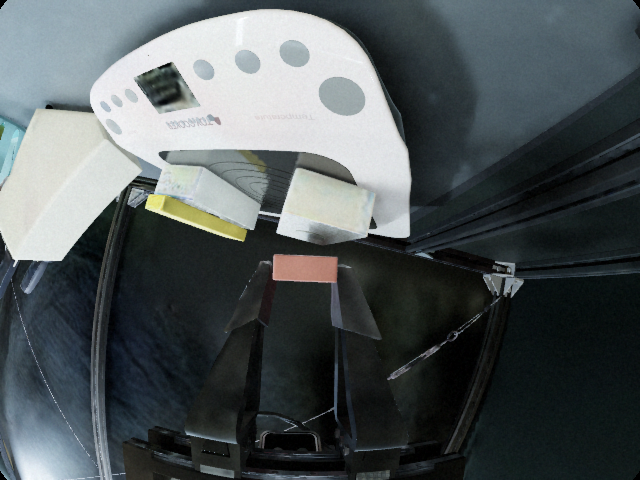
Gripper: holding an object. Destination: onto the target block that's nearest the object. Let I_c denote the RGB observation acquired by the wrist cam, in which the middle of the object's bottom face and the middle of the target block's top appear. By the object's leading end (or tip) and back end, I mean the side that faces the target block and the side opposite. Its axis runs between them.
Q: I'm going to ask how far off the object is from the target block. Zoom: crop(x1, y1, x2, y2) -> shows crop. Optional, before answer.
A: crop(230, 160, 390, 320)
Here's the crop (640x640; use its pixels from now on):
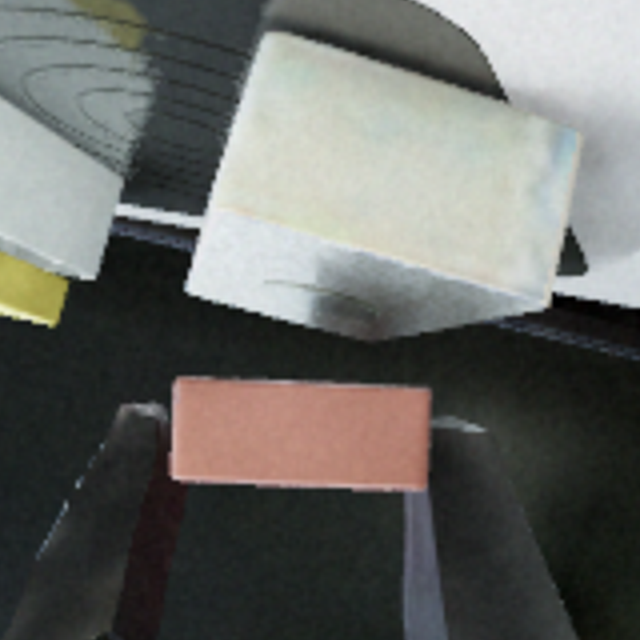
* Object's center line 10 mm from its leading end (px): (300, 456)

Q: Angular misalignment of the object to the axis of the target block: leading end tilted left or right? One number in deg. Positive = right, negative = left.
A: -12

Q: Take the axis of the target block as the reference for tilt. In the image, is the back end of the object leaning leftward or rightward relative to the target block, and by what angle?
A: Rightward, 12°
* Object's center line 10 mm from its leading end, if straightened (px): (285, 454)
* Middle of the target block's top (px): (322, 304)
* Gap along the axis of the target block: 11 mm

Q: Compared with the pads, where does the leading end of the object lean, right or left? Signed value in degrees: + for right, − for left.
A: 0
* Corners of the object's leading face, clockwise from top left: (172, 371), (433, 382), (379, 384), (228, 378)
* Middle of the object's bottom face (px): (303, 379)

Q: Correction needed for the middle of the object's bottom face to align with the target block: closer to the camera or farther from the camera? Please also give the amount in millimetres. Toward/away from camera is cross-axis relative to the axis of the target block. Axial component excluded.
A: Can't tell exactly from this view: somewhere between 2 mm closer and 15 mm farther. I'd look again from closer, or from another side.

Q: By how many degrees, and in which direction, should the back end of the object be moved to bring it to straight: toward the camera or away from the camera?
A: 3°, toward the camera

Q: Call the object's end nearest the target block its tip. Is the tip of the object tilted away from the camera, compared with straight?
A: No
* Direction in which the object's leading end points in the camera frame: [0.04, -1.00, 0.06]
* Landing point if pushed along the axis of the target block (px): (323, 302)

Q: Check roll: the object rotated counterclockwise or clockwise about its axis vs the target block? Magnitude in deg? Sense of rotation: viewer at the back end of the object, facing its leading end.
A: 9 degrees counterclockwise
